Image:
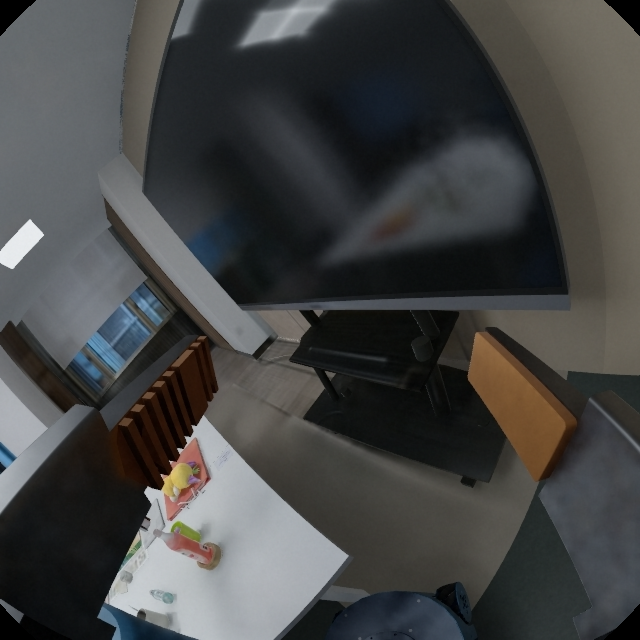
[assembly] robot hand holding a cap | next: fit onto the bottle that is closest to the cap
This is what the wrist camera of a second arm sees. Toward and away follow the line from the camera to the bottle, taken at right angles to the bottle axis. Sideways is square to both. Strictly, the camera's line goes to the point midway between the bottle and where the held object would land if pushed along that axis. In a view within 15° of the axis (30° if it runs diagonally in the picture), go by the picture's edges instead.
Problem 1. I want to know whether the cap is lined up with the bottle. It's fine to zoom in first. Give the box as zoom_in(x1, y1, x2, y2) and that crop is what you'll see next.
zoom_in(90, 480, 190, 580)
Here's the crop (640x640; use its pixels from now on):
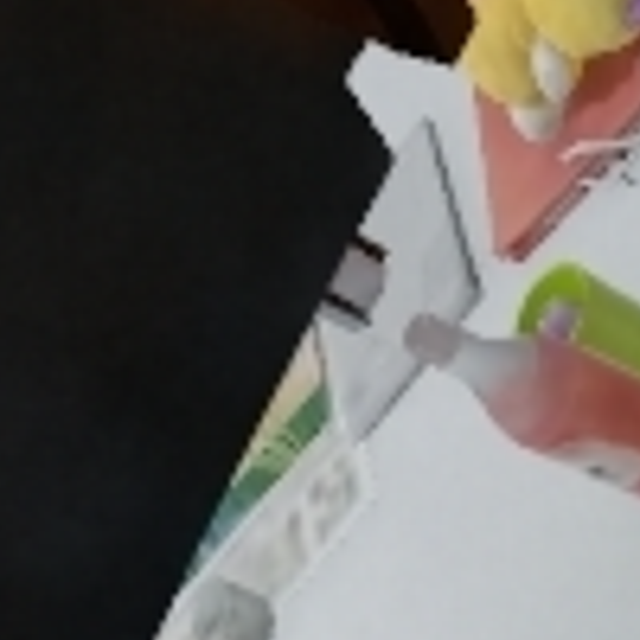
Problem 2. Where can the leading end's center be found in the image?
(367, 289)
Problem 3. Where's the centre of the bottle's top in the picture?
(415, 330)
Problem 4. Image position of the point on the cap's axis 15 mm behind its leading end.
(341, 273)
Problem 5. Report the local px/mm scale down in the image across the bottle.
1.9
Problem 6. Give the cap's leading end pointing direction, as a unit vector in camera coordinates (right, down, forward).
[0.54, 0.75, 0.39]
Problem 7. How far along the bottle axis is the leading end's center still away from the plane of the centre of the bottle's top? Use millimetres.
Can't tell exactly at this size: probably 0 to 81 mm. A closer look would settle it.
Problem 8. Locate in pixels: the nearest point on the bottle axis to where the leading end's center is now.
(360, 302)
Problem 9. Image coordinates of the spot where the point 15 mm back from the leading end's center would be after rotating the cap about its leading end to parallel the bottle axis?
(340, 274)
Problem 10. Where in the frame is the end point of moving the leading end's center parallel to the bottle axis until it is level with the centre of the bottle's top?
(422, 318)
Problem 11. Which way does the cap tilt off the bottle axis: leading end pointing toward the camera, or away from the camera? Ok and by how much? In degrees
away, 2.3°
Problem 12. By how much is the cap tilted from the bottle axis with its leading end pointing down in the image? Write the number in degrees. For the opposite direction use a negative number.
2.8
